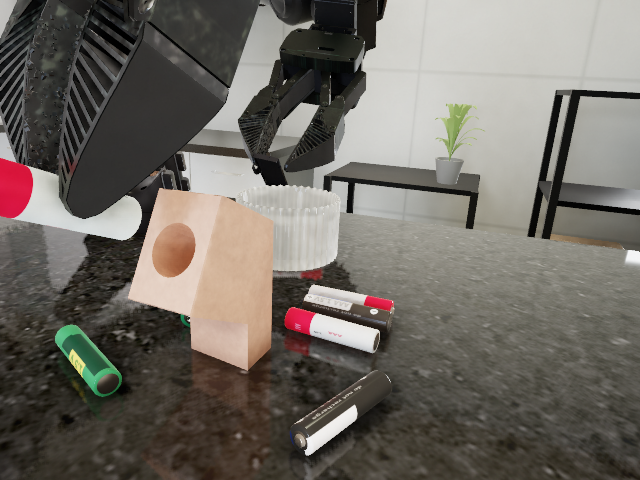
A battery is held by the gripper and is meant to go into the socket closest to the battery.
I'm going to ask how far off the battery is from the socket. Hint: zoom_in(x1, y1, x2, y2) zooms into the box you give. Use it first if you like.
zoom_in(0, 100, 320, 420)
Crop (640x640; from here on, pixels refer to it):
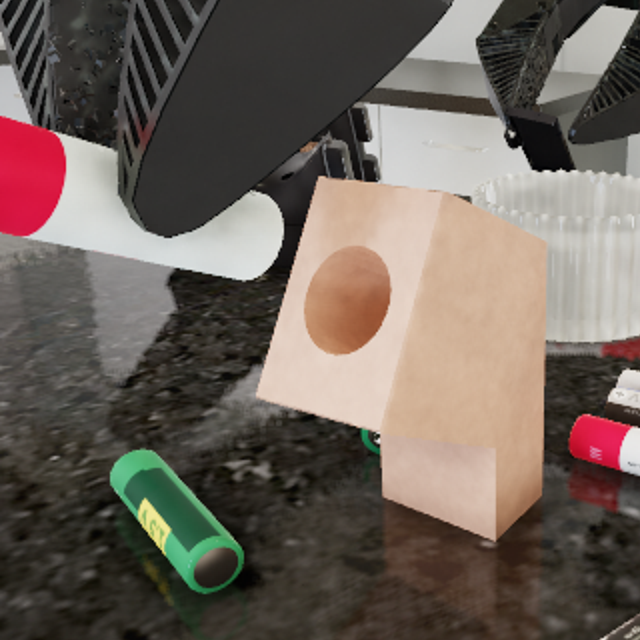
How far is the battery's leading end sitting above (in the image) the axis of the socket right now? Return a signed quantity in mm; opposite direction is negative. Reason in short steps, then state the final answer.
Leading end at (253, 237), socket at (346, 299)
Gap along the axis ≈ 19.4 mm
Pushed straight in, it lands at (339, 266)
Its miss has a component of 29.5 px up in the image
Scale that way ≈ 5.72 px/mm
Offset = 29.5 / 5.72 = 5.2 mm
Answer: 5.2
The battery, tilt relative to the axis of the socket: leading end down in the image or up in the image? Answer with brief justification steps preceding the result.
Leading end at (253, 237)
30 mm back along its center line: (67, 191)
If it were straight, that would be at (73, 176)
The difference has a component of 15.9 px down in the image
At about 7.63 px/mm, that's 15.9 / 7.63 = 2.1 mm
Its rear end leans asin(2.1 / 30) = 4° that way, so its leading end points up in the image
Answer: Up
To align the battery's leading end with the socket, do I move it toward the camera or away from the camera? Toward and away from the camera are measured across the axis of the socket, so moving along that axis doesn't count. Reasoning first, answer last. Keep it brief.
Leading end at (253, 237), socket at (346, 299)
Gap along the axis ≈ 19.4 mm
Pushed straight in, it lands at (339, 266)
Its miss has a component of 17.3 px away from the camera
Scale that way ≈ 4.18 px/mm
Offset = 17.3 / 4.18 = 4.1 mm
Answer: Toward
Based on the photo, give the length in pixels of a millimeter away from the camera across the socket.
4.2
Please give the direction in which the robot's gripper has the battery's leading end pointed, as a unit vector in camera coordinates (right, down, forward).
[0.46, 0.16, 0.87]
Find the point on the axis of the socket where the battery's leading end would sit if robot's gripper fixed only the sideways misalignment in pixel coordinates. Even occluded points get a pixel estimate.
(259, 273)
